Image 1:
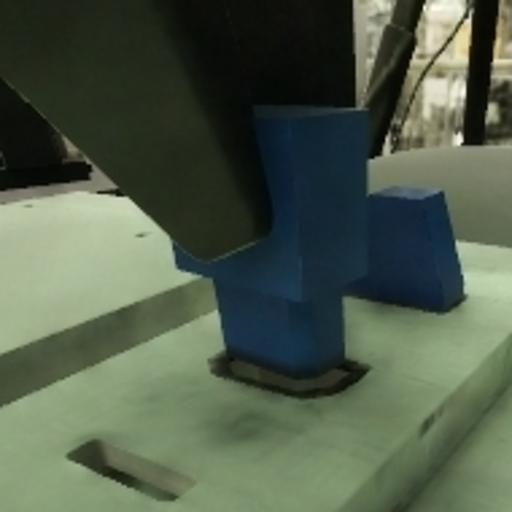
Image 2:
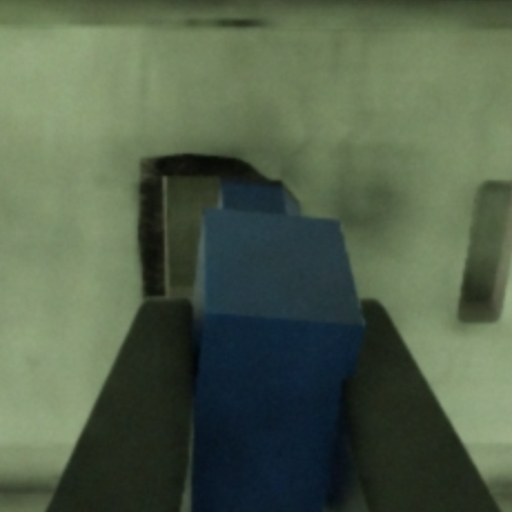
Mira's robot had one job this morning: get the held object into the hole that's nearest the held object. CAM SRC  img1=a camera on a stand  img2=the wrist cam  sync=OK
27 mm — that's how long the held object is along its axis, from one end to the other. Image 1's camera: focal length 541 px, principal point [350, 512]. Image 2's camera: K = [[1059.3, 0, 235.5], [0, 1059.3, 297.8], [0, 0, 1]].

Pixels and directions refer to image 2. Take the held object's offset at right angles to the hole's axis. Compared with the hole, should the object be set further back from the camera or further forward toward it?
Further back
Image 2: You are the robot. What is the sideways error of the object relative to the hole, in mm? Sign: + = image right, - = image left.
+4 mm
